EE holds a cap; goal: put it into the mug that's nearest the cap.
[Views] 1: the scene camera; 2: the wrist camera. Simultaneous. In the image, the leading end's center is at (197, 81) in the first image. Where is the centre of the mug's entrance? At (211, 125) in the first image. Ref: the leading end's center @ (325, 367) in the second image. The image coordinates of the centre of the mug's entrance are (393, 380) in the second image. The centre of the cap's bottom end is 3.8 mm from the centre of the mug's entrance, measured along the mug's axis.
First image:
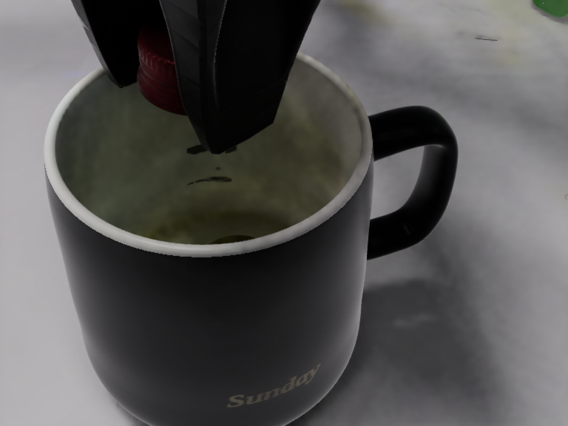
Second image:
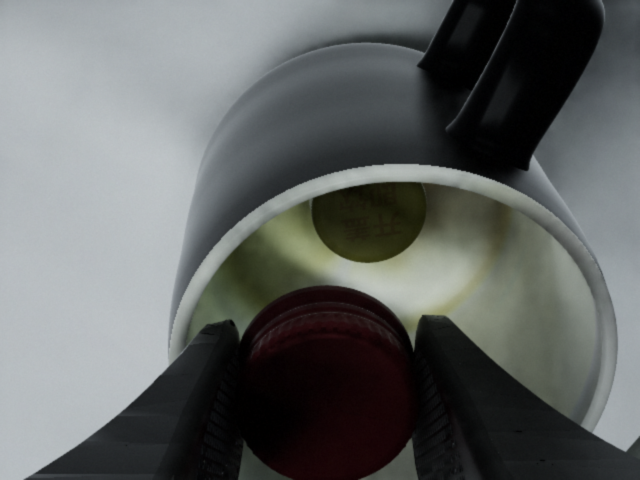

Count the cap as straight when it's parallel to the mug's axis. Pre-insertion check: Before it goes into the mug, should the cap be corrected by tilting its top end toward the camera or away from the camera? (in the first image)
Its top end should be tilted 3° toward the camera.
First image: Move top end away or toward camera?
toward
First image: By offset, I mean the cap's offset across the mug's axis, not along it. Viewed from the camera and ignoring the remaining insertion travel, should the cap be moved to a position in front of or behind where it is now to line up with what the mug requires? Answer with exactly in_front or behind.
in_front
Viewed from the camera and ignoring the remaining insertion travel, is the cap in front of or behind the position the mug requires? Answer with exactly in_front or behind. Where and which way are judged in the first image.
behind
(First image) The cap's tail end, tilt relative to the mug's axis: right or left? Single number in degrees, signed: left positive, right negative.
-5
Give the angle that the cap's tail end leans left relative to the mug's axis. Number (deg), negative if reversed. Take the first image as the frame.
-5
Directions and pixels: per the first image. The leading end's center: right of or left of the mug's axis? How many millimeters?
Left, 2 mm
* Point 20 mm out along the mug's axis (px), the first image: (206, 57)
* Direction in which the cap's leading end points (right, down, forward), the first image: [-0.10, 0.70, 0.70]
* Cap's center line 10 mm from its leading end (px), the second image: (327, 399)
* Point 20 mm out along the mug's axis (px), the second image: (407, 457)
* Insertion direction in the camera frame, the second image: [-0.01, -0.42, 0.91]
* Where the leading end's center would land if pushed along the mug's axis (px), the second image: (324, 354)
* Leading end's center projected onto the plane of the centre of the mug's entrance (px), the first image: (199, 92)
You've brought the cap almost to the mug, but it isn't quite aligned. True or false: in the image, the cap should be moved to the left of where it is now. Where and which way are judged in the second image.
False
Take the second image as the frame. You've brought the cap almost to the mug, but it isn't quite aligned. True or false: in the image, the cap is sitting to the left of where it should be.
True
